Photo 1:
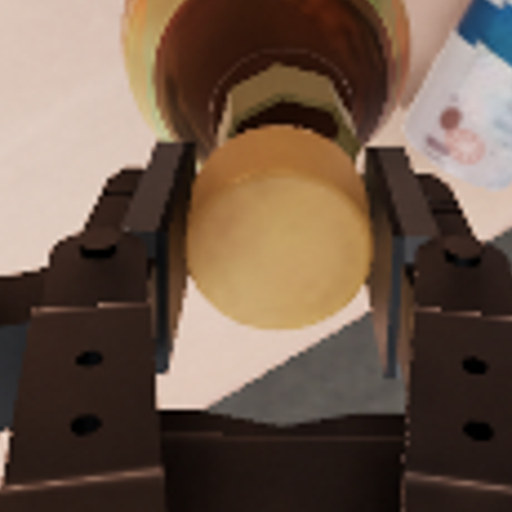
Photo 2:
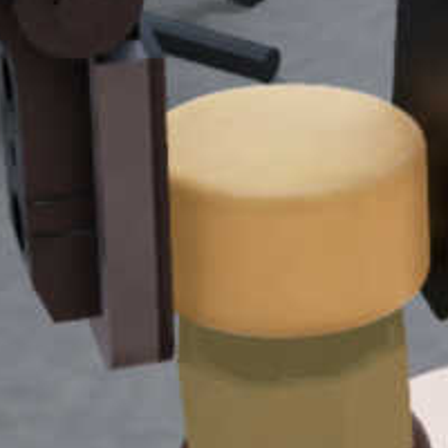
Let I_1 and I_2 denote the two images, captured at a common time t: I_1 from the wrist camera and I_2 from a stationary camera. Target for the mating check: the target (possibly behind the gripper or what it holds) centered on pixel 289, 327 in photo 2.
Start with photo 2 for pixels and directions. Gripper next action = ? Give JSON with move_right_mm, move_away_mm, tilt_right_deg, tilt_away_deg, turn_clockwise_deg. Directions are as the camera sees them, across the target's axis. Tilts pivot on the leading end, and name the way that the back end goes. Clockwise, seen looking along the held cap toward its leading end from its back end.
{"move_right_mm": -0.2, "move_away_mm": -7.8, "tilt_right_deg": -4, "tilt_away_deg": -1, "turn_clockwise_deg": 0}
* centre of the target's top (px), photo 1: (290, 157)
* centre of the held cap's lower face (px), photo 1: (278, 202)
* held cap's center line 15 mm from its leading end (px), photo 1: (278, 251)
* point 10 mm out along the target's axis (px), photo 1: (294, 186)
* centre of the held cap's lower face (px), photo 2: (286, 272)
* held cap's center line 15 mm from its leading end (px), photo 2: (283, 146)
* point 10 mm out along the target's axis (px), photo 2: (281, 243)
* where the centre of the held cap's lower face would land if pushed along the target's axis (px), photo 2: (288, 290)
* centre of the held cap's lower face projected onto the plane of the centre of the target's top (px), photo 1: (277, 195)
